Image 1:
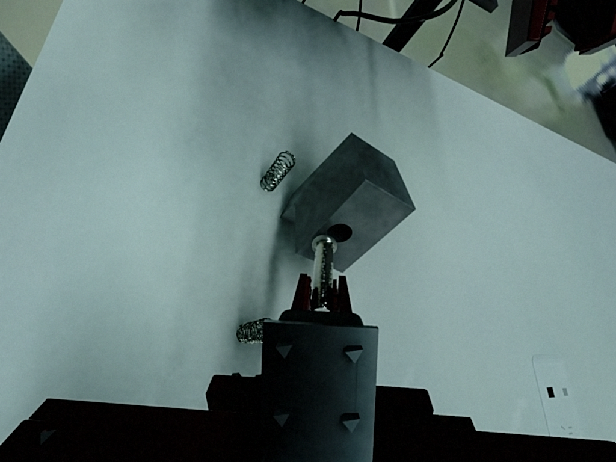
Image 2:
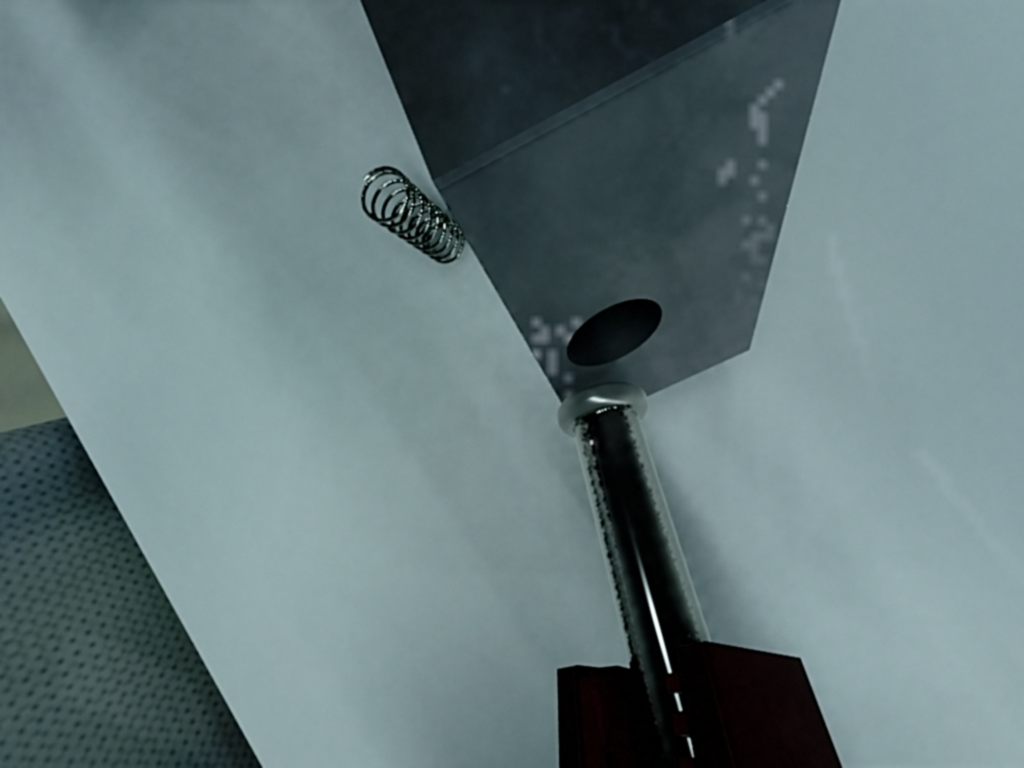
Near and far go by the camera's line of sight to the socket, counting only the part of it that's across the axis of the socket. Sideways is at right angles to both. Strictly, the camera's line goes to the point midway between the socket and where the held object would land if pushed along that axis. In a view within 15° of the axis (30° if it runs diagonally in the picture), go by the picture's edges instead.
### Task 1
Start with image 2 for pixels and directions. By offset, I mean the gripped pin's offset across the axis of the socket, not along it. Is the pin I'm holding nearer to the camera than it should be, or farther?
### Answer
It's farther than it should be.
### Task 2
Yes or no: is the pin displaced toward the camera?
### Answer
No
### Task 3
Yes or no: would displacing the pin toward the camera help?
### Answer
Yes
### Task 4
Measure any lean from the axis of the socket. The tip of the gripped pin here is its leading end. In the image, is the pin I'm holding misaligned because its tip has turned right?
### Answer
Yes
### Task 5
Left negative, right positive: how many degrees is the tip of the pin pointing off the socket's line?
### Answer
9°
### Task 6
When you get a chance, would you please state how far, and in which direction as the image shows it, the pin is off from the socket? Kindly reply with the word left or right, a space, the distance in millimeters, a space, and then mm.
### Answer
left 7.9 mm
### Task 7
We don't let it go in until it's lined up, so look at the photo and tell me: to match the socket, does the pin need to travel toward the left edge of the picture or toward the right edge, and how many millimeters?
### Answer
Toward the right edge, 7.9 mm
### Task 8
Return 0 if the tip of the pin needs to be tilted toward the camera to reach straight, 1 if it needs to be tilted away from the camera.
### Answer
0
